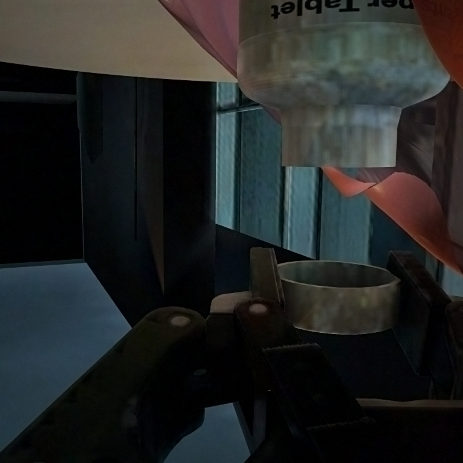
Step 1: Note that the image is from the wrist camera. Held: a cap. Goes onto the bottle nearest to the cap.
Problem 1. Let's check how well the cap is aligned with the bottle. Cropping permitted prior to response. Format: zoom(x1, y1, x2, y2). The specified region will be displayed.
zoom(200, 130, 420, 350)
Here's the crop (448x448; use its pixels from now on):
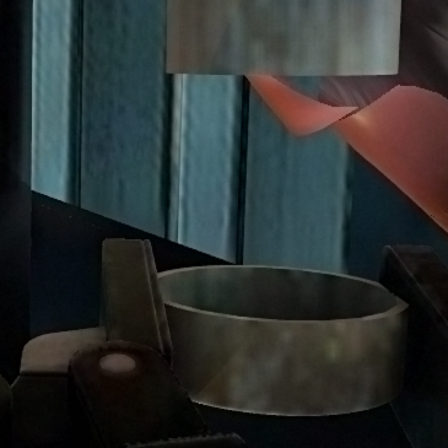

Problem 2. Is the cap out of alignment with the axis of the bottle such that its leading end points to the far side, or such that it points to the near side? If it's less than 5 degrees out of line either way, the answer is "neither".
neither

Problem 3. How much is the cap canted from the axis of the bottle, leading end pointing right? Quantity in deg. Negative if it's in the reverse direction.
1

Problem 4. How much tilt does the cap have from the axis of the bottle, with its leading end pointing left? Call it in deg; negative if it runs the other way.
-1
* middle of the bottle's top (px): (279, 72)
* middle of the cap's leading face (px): (271, 290)
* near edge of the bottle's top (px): (279, 75)
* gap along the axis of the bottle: 32.5 mm
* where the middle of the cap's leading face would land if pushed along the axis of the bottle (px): (278, 71)
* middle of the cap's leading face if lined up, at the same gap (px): (272, 305)
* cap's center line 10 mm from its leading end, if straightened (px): (270, 355)
